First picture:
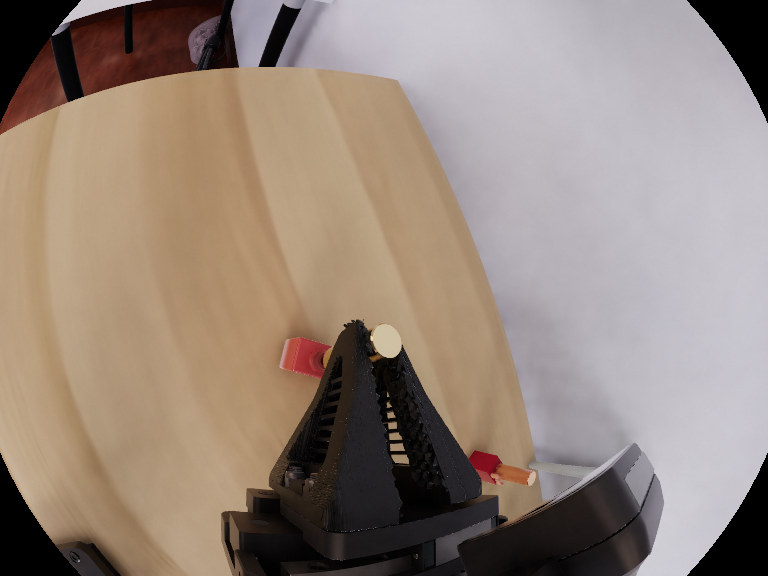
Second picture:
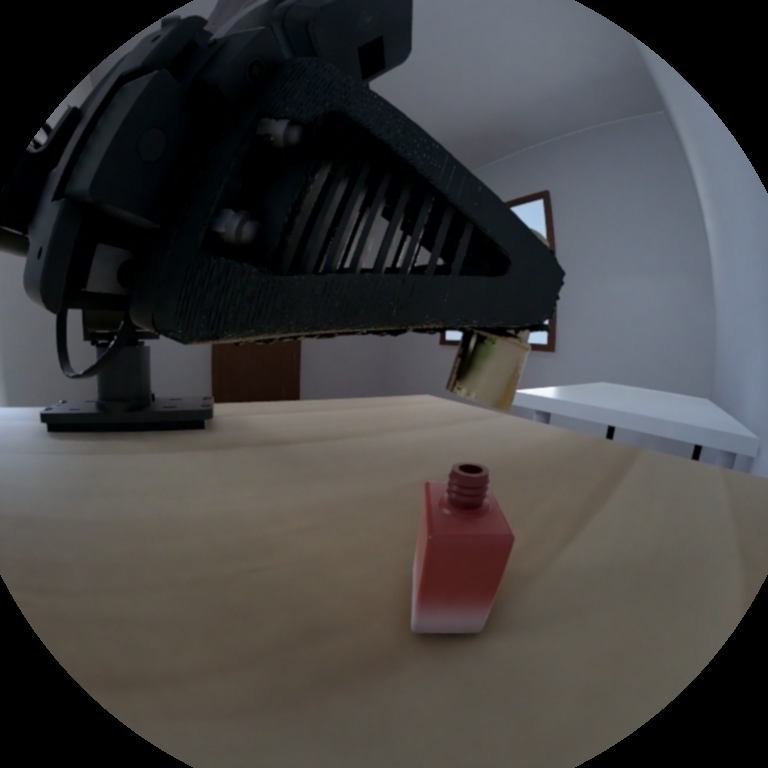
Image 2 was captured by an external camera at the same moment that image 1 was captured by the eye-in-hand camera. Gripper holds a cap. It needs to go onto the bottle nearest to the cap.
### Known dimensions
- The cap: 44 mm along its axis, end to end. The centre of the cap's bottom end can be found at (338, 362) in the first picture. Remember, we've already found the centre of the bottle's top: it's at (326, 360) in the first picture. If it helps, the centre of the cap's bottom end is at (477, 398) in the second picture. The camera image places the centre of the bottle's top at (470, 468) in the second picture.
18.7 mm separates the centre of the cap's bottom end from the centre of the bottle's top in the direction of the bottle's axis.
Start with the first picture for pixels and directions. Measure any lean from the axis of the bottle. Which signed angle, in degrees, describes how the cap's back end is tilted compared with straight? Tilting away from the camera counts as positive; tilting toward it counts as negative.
+3.1°

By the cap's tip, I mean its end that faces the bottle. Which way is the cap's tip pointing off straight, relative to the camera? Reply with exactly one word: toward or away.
toward

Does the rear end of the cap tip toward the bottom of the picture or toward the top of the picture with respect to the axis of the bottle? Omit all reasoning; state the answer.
Up

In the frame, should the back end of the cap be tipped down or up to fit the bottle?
down
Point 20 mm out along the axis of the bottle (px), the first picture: (339, 362)
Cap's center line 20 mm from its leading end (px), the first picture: (357, 354)
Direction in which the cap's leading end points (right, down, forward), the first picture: [-0.57, 0.40, 0.72]
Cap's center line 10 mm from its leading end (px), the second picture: (490, 360)
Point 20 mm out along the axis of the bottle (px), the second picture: (479, 393)
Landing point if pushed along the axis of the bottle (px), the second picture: (469, 468)
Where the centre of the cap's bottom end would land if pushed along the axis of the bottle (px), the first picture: (325, 361)

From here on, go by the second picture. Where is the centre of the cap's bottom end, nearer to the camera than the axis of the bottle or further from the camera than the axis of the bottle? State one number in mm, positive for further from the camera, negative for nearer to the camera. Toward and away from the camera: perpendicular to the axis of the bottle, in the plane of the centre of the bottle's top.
0.1
